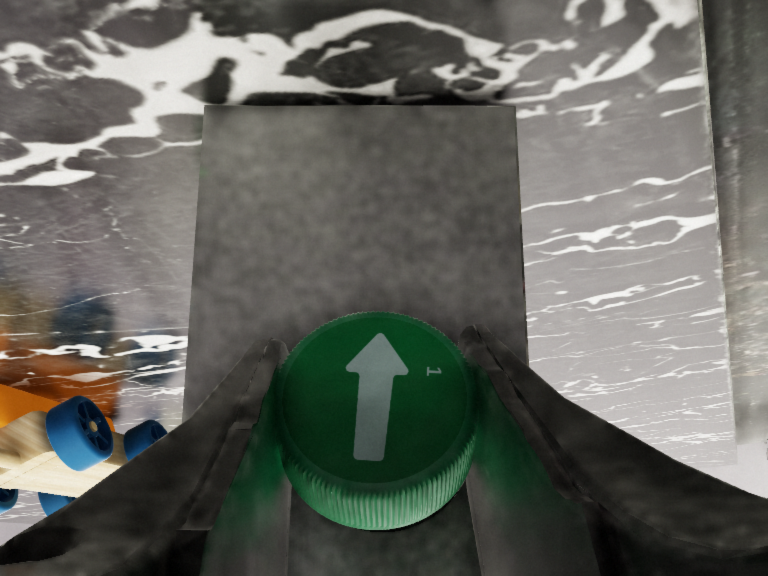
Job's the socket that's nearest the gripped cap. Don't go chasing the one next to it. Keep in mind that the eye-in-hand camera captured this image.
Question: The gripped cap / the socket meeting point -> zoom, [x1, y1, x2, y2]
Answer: [170, 146, 600, 576]
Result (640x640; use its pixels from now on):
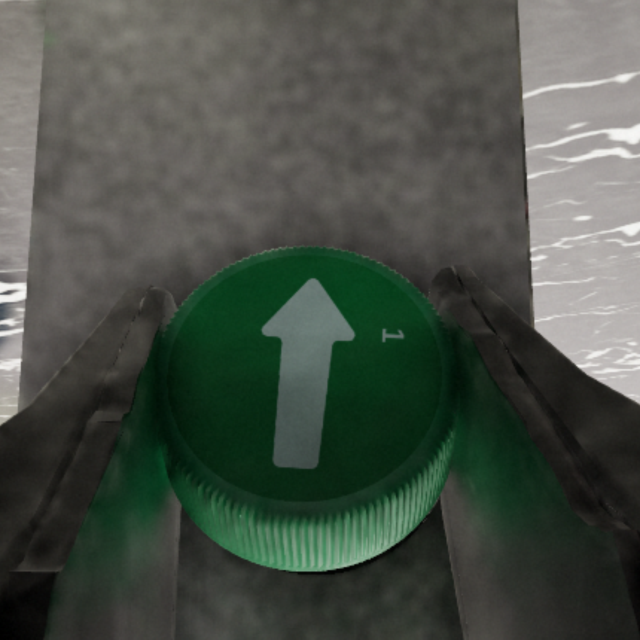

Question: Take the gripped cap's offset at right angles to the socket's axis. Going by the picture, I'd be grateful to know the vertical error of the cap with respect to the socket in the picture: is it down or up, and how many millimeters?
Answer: Down, 3.2 mm

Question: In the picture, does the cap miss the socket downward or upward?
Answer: It misses downward in the picture.

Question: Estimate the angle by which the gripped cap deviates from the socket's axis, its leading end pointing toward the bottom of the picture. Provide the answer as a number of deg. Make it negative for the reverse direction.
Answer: 15

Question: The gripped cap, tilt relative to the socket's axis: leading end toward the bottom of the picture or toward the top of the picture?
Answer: Down
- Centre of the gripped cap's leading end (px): (308, 429)
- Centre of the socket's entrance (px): (315, 434)
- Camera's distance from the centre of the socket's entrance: 16.3 cm

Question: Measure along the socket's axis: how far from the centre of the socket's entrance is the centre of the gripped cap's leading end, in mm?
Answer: Can't tell exactly from nearly end-on: about 15 to 33 mm. A look from the side would help.
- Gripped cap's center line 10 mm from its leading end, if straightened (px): (308, 412)
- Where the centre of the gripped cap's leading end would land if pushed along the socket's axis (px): (309, 461)
